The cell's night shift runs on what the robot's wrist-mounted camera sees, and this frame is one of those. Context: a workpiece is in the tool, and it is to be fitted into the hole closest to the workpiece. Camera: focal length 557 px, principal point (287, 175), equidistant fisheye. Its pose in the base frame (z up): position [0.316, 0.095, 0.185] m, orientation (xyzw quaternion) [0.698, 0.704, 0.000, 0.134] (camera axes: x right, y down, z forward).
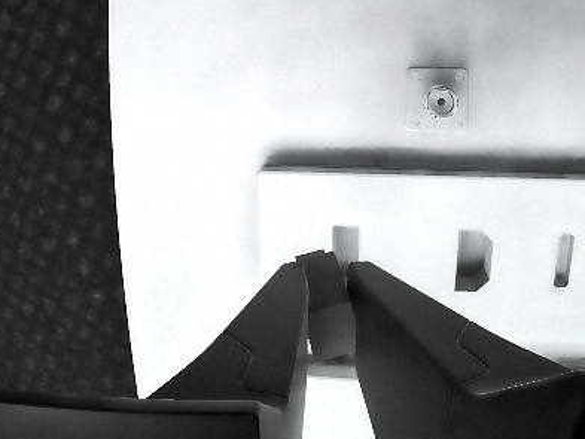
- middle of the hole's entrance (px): (345, 258)
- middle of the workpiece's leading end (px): (319, 291)
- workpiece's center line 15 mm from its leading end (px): (326, 313)
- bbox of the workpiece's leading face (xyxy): [294, 248, 342, 331]
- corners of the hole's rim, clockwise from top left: (332, 225), (359, 226), (357, 290), (331, 289)
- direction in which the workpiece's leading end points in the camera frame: [-0.04, -0.09, 1.00]
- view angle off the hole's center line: 20°
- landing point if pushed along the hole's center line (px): (336, 242)
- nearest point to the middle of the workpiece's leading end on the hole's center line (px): (330, 310)
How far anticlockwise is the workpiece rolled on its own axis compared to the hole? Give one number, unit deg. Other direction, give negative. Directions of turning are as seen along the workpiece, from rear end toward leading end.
15
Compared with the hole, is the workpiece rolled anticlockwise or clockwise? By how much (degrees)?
15° anticlockwise
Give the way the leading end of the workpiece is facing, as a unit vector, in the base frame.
[0.10, -0.23, -0.97]
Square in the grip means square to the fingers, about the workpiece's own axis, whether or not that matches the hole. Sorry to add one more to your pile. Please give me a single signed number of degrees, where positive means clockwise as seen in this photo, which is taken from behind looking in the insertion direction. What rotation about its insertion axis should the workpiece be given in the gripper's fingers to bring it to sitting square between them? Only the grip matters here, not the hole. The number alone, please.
14
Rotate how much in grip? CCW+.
-14°
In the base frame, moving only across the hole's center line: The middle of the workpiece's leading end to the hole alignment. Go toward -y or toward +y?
+y
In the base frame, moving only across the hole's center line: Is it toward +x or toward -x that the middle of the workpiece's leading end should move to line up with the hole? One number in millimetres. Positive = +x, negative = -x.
4.7
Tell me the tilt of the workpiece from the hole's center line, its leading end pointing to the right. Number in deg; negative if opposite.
-11
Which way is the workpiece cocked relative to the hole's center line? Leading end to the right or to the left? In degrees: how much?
11° left
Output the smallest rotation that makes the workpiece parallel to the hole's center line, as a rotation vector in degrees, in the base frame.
[13, 6, 0]
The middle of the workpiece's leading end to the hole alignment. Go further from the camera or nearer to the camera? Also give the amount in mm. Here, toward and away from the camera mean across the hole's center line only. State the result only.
3.8 mm further
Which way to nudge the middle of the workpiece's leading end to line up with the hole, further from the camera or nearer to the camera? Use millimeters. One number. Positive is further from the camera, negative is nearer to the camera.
3.8
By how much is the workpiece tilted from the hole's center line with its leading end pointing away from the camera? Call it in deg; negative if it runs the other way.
9
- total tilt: 14°
